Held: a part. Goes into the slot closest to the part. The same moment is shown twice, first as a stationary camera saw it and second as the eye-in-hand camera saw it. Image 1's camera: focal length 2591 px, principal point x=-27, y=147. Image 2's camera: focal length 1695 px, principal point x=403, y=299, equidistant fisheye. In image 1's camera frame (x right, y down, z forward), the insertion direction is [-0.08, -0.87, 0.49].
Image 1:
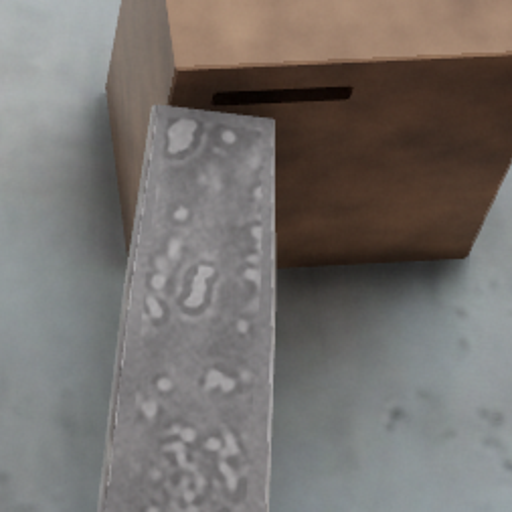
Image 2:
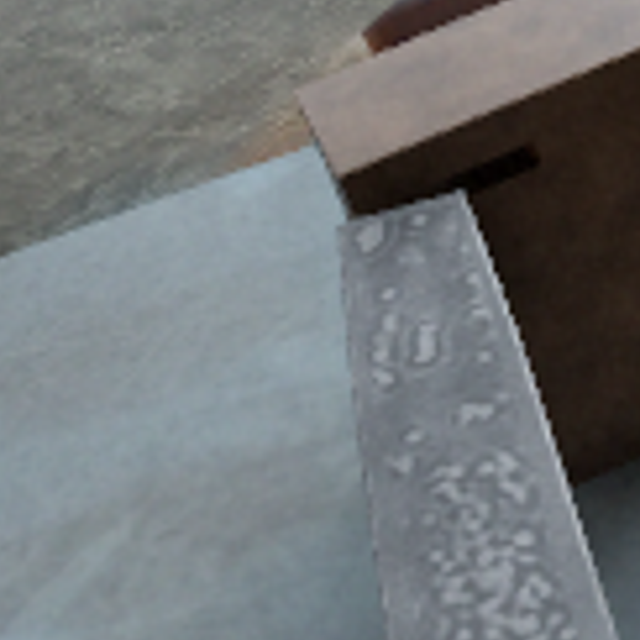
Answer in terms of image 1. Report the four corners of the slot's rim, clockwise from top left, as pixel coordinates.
x=213, y=92, x=354, y=85, x=349, y=99, x=210, y=106

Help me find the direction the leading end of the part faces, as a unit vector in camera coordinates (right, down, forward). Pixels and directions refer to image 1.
[0.09, -0.96, 0.25]

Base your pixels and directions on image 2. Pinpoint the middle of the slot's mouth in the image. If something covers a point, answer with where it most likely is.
x=470, y=182

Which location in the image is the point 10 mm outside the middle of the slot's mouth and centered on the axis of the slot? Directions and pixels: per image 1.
x=291, y=150

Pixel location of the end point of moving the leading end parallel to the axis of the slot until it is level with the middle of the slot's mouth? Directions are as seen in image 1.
x=210, y=95

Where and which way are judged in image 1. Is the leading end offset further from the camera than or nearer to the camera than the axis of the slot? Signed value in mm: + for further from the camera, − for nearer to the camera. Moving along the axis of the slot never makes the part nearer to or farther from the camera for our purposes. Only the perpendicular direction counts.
-3.8

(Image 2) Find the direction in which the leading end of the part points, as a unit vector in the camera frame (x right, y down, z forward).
[-0.16, -0.69, 0.70]

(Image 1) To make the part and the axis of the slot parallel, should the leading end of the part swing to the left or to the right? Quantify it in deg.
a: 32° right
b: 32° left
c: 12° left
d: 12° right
c

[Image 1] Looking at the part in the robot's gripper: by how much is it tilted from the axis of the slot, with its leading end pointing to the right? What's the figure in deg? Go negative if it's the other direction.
12

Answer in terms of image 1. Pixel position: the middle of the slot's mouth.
x=282, y=96

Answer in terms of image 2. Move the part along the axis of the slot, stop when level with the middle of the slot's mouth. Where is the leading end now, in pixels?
x=396, y=205

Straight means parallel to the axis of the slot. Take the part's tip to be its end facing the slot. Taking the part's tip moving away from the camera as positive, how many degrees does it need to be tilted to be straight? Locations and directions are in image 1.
13°

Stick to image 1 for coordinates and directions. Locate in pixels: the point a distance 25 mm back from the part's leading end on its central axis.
x=202, y=268

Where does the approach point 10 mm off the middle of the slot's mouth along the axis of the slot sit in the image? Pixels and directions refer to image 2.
x=488, y=207

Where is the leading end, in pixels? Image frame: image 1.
x=213, y=113

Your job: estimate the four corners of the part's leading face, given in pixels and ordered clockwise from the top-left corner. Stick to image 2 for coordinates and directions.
x=335, y=225, x=463, y=189, x=467, y=204, x=340, y=239

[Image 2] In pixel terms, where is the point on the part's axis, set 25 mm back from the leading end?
x=429, y=333

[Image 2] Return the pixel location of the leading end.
x=401, y=214

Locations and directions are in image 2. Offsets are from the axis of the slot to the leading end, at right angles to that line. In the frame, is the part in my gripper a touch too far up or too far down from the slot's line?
down

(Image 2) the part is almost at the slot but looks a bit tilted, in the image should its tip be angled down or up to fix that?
its tip should be angled down.

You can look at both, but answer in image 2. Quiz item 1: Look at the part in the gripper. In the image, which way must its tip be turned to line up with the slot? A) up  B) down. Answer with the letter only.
B

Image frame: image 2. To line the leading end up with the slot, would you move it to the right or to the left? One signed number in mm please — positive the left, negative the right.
-11.5

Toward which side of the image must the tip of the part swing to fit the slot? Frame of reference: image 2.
Left
